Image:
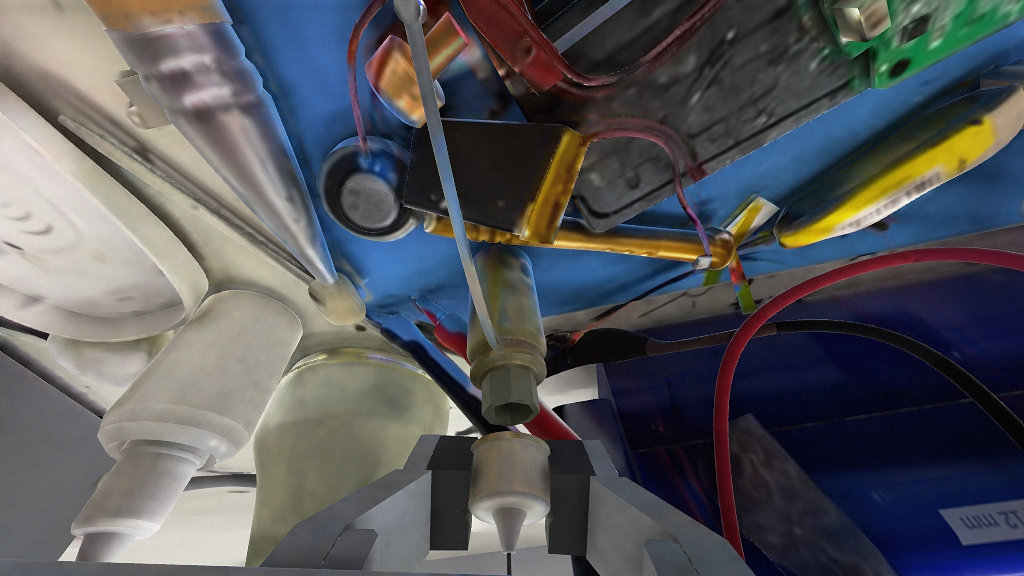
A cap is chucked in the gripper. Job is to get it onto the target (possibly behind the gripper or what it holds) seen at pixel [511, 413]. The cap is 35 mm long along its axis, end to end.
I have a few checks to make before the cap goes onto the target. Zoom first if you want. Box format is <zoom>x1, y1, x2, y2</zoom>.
<zoom>380, 316, 640, 576</zoom>
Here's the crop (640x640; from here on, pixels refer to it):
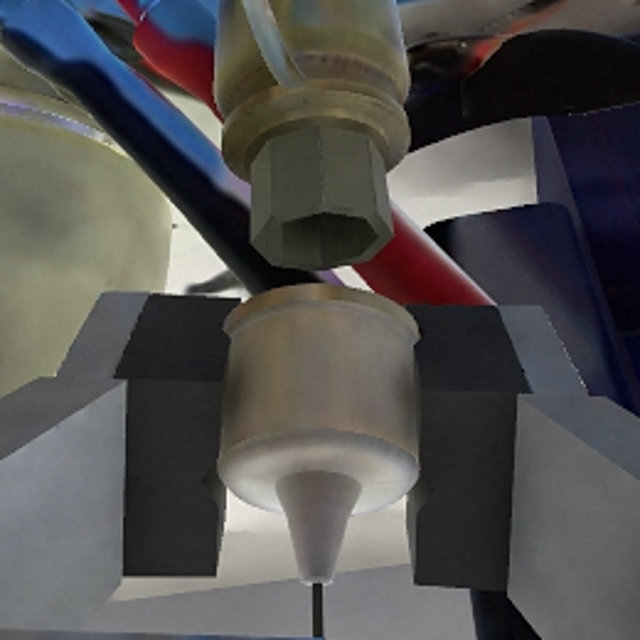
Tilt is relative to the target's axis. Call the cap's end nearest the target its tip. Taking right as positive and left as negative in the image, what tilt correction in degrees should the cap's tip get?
-4°
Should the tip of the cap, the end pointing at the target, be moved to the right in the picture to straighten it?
No
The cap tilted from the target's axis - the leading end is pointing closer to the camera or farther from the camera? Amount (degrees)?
farther, 7 deg
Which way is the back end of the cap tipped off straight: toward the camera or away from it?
The back end is tipped toward the camera.
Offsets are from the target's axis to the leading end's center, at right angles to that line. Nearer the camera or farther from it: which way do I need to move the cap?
Nearer the camera.
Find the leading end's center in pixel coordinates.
(320, 337)
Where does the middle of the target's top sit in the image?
(322, 239)
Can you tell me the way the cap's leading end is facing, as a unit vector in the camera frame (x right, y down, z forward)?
[0.01, -0.58, 0.81]
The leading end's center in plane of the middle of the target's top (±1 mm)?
no
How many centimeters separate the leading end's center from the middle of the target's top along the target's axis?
0.5 cm
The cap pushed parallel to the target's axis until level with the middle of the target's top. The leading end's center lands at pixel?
(317, 284)
